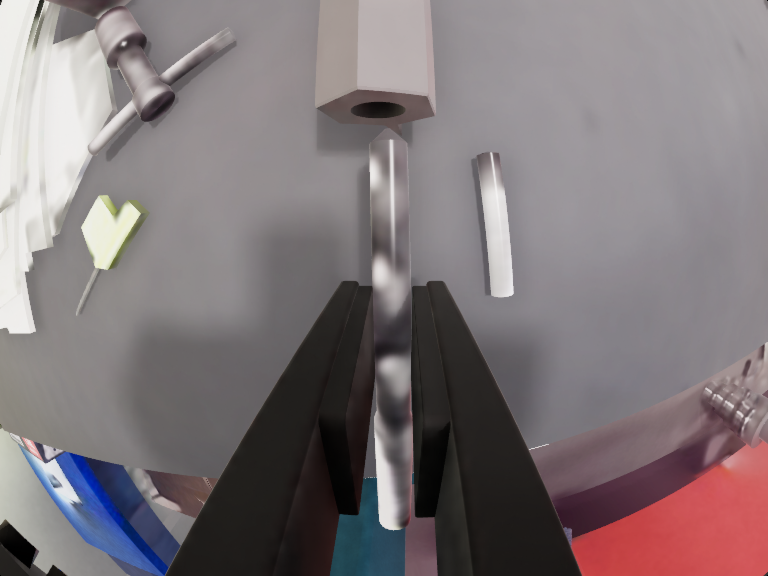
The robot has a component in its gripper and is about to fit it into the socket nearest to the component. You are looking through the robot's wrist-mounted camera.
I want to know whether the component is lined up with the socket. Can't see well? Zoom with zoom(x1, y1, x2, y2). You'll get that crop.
zoom(290, 40, 490, 240)
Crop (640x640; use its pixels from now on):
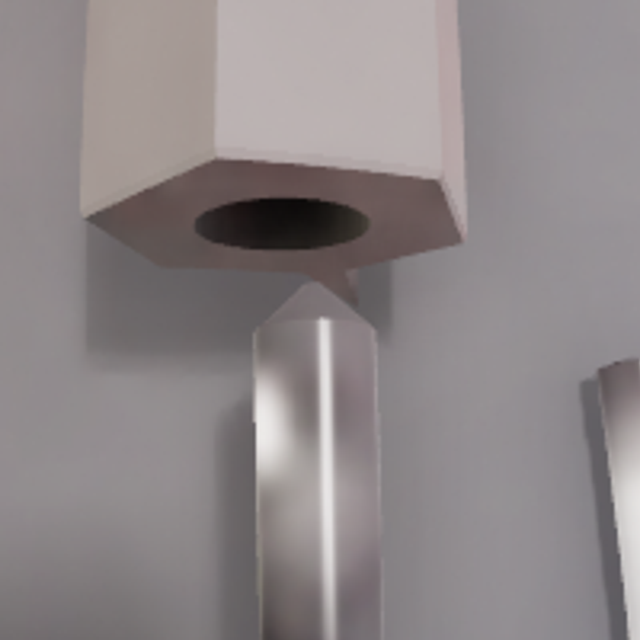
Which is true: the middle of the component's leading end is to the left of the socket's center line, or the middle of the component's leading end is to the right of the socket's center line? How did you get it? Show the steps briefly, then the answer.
Leading end at (313, 284), socket at (281, 225)
Gap along the axis ≈ 3.7 mm
Pushed straight in, it lands at (312, 232)
Its miss has a component of 30.9 px to the right
Scale that way ≈ 15.22 px/mm
Offset = 30.9 / 15.22 = 2.0 mm
So: right
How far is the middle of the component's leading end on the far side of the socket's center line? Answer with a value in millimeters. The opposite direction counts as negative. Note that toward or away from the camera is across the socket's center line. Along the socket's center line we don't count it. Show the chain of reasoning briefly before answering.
Leading end at (313, 284), socket at (281, 225)
Gap along the axis ≈ 3.7 mm
Pushed straight in, it lands at (312, 232)
Its miss has a component of 6.9 px further from the camera
Scale that way ≈ 4.59 px/mm
Offset = 6.9 / 4.59 = 1.5 mm
So: +1.5
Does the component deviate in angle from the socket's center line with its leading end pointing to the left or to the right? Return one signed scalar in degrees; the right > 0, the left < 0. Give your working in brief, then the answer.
Leading end at (313, 284)
20 mm back along its center line: (320, 579)
If it were straight, that would be at (315, 579)
The difference has a component of 5.0 px to the right
At about 15.23 px/mm, that's 5.0 / 15.23 = 0.3 mm
Its back end leans asin(0.3 / 20) = 1° that way, so its leading end points to the left
So: -1
